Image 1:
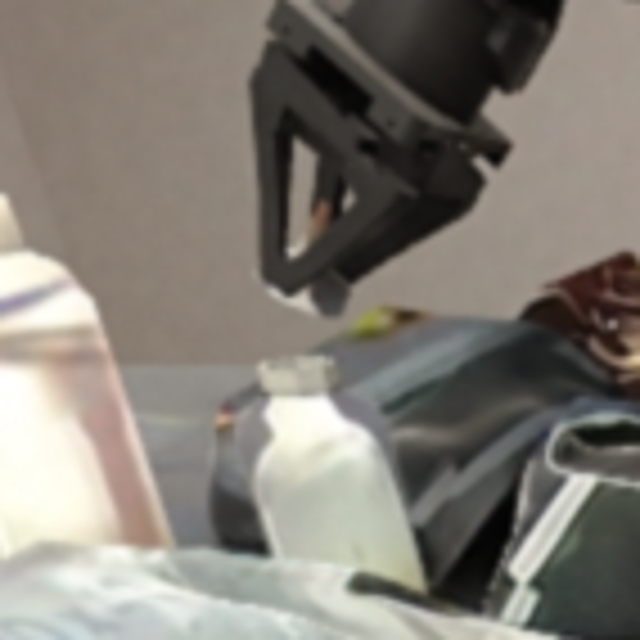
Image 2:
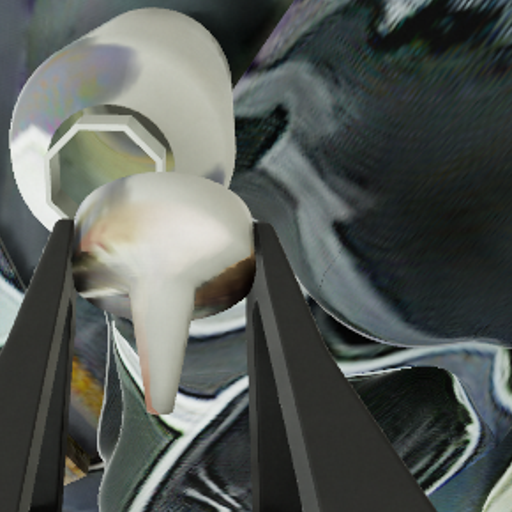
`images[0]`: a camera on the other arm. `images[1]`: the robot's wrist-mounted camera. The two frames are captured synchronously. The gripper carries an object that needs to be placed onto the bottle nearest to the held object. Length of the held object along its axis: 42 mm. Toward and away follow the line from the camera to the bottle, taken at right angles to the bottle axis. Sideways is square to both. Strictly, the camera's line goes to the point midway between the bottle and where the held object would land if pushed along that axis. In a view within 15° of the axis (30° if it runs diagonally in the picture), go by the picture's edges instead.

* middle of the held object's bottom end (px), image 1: (298, 296)
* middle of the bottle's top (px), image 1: (295, 363)
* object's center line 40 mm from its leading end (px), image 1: (325, 206)
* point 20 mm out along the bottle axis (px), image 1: (283, 313)
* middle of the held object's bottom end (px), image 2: (163, 226)
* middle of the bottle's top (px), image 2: (102, 182)
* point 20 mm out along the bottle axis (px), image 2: (87, 213)
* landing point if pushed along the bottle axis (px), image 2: (171, 187)
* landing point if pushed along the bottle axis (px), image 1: (313, 356)
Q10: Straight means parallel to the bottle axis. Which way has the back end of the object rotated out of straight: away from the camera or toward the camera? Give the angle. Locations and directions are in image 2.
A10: Away from the camera, 28°
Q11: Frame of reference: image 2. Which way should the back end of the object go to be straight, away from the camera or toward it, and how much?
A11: Toward the camera, 28 degrees.
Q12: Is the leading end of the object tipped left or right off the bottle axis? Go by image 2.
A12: left
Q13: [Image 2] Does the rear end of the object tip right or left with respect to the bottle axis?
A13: right
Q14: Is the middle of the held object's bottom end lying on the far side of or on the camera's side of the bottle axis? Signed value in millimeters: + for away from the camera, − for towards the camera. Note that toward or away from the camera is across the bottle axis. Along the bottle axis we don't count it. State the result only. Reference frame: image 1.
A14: 15
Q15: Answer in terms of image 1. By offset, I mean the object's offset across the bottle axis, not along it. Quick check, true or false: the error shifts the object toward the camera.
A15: False
